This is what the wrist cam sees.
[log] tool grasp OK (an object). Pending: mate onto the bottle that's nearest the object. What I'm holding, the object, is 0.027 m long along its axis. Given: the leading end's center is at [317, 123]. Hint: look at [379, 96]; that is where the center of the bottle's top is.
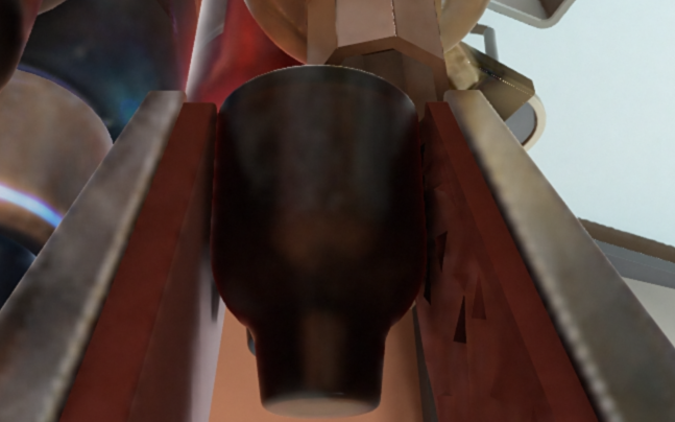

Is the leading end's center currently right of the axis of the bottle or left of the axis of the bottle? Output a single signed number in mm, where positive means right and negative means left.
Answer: -6.3

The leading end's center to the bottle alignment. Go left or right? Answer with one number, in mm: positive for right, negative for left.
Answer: 6.3

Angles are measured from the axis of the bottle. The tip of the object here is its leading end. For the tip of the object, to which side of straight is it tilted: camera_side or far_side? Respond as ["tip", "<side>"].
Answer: ["tip", "camera_side"]

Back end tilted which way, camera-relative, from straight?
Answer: Away from the camera.

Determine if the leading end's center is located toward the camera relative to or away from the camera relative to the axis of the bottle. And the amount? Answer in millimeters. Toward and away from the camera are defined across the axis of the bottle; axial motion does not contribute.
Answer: toward, 0.9 mm

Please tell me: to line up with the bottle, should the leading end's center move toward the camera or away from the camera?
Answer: away

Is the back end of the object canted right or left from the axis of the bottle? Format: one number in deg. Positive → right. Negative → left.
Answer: -0.6

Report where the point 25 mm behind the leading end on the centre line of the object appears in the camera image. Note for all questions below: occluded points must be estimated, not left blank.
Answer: [319, 382]

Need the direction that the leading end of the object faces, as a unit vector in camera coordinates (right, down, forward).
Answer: [-0.01, -0.89, 0.45]

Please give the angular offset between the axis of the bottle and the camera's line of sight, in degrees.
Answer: 41.2°

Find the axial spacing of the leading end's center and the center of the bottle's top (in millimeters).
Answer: 4.7 mm

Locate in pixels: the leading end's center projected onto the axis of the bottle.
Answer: [382, 127]

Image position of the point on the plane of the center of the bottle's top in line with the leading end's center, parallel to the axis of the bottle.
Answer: [317, 92]

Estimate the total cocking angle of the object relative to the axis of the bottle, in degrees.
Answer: 14.0°
